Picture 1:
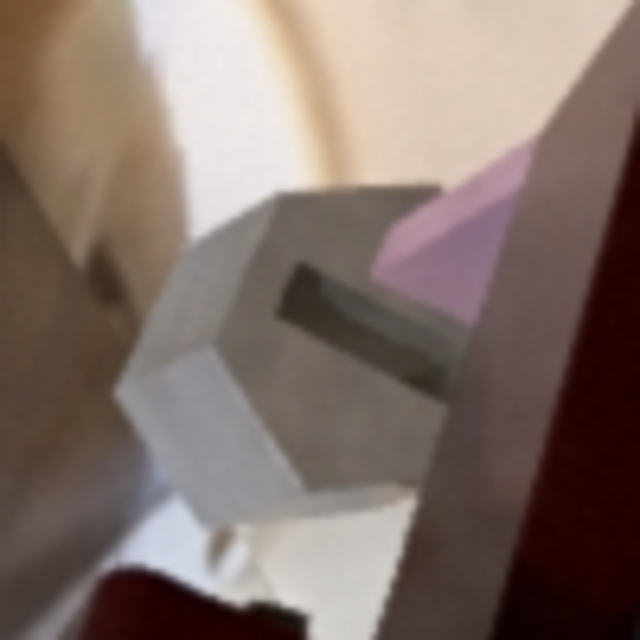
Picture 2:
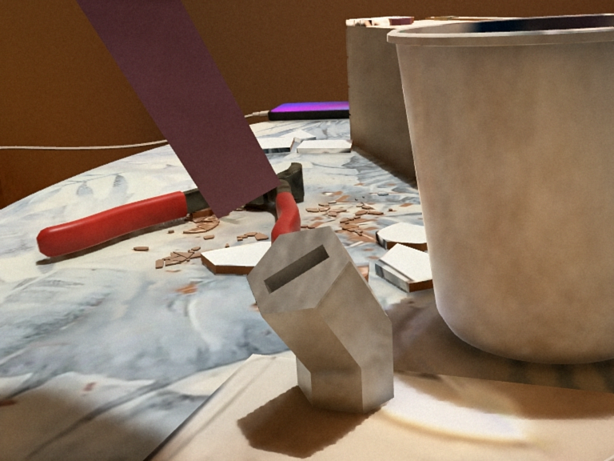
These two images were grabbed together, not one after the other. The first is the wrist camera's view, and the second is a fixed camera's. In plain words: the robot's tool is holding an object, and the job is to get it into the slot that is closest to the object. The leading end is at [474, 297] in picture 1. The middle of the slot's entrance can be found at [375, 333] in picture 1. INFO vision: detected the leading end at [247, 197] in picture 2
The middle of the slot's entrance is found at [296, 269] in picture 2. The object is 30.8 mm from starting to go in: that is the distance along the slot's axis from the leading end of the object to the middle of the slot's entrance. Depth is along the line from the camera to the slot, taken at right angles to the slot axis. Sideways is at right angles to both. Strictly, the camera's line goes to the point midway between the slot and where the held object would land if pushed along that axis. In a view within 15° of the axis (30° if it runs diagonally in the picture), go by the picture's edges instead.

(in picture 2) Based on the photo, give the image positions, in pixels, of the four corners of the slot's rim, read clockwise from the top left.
[263, 280], [322, 244], [329, 257], [269, 294]
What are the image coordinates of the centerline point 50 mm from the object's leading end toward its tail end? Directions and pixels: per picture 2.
[155, 42]
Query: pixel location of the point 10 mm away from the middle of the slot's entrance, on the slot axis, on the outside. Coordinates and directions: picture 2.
[281, 248]
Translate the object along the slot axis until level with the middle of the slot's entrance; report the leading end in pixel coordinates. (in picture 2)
[297, 263]
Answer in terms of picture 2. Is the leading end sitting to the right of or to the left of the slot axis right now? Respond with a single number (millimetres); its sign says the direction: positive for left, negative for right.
-1
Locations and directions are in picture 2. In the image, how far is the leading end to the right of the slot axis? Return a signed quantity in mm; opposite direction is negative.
+1
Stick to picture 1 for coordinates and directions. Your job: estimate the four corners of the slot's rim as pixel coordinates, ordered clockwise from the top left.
[298, 259], [474, 350], [451, 407], [273, 316]
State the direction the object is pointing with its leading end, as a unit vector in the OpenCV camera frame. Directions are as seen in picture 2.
[0.38, 0.68, 0.62]
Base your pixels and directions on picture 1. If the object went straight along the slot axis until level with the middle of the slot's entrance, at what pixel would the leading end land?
[359, 346]
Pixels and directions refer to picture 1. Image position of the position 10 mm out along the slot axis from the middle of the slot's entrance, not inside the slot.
[410, 318]
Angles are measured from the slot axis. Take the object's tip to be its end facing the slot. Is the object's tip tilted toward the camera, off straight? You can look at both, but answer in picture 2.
Yes.
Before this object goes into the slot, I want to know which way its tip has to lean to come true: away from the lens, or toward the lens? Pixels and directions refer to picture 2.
Away from the lens
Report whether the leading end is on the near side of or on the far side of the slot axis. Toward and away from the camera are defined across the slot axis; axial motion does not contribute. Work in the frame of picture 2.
far side
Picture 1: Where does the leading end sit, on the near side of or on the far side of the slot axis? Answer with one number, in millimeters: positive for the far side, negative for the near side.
-2
